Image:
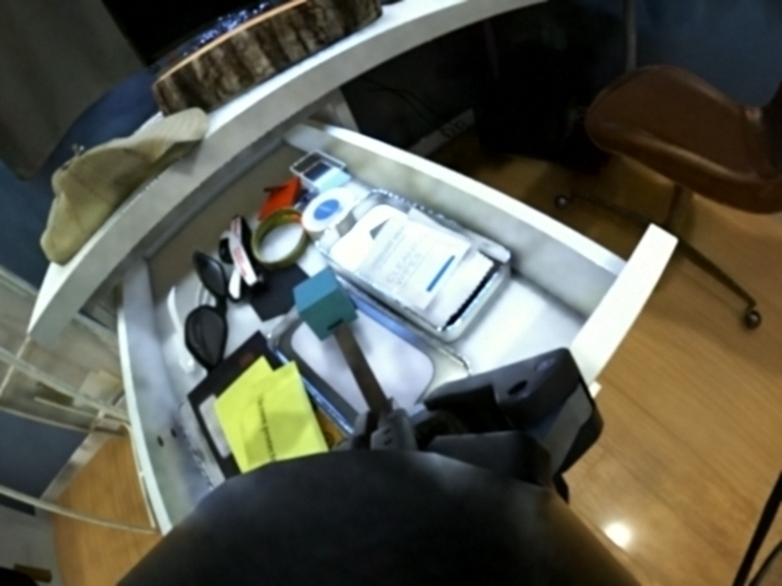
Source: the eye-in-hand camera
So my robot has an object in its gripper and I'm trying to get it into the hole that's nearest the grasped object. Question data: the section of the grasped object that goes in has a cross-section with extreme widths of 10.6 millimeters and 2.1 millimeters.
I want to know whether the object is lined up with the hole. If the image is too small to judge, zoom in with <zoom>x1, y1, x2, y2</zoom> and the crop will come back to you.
<zoom>290, 290, 400, 400</zoom>
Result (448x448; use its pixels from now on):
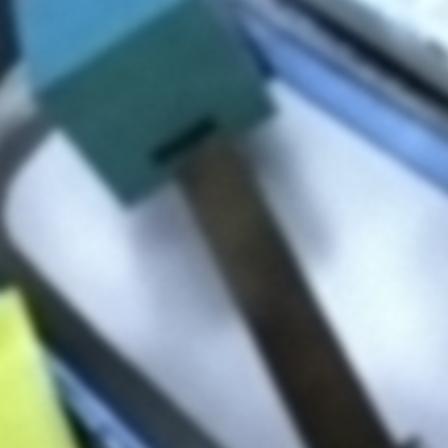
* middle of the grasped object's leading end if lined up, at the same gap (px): (195, 172)
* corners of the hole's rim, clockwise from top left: (147, 154), (209, 114), (219, 128), (158, 168)
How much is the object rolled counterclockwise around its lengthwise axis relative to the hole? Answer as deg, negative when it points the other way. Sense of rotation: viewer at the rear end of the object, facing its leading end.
-2
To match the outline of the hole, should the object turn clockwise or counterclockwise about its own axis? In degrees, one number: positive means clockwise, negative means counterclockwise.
-2
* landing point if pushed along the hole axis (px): (190, 120)
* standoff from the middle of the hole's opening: 9.4 mm
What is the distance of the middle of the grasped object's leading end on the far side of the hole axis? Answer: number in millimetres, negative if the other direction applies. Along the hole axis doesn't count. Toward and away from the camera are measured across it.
-3.2
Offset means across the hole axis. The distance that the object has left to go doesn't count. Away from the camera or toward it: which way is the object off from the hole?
toward
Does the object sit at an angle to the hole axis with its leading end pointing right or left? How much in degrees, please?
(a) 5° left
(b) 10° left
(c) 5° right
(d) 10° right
a
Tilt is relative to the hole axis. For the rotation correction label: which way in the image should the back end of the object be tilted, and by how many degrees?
Left, 5°
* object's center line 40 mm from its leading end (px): (314, 371)
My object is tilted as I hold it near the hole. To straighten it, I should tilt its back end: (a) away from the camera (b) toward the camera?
b
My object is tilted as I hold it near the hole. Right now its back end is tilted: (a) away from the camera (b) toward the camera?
a
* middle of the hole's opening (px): (183, 141)
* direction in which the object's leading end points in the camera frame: [-0.45, -0.69, 0.57]
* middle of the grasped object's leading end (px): (202, 150)
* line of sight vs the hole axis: 32°
